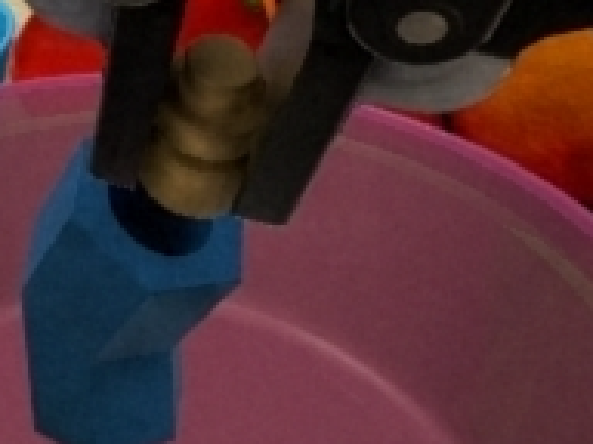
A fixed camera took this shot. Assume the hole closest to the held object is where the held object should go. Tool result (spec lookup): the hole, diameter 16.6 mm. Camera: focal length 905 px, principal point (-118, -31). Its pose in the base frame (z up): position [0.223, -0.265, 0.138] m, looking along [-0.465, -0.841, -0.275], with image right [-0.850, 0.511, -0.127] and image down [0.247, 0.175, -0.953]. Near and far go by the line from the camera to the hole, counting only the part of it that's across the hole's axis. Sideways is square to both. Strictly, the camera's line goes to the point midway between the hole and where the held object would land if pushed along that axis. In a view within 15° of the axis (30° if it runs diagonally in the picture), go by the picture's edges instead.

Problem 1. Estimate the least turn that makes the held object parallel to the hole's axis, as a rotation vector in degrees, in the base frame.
[-7, -11, 8]

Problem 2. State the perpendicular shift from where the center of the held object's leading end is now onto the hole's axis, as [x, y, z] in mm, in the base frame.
[-2.9, -1.0, 0.7]

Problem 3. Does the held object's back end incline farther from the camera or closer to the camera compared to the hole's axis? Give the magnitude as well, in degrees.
Closer, 11°

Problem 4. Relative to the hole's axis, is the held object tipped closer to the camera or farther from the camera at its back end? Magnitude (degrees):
Closer, 11°

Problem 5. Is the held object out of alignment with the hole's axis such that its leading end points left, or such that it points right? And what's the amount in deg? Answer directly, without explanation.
Right, 11°

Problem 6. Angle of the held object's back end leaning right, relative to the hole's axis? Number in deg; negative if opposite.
-11

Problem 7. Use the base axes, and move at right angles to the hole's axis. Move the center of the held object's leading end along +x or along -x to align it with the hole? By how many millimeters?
-x, 2.9 mm
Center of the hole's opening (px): (160, 204)
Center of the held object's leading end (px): (191, 167)
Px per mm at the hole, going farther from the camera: 5.1
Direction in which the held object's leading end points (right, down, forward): [0.09, 0.69, 0.72]
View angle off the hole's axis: 40°
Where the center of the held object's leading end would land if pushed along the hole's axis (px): (151, 218)
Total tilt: 15°
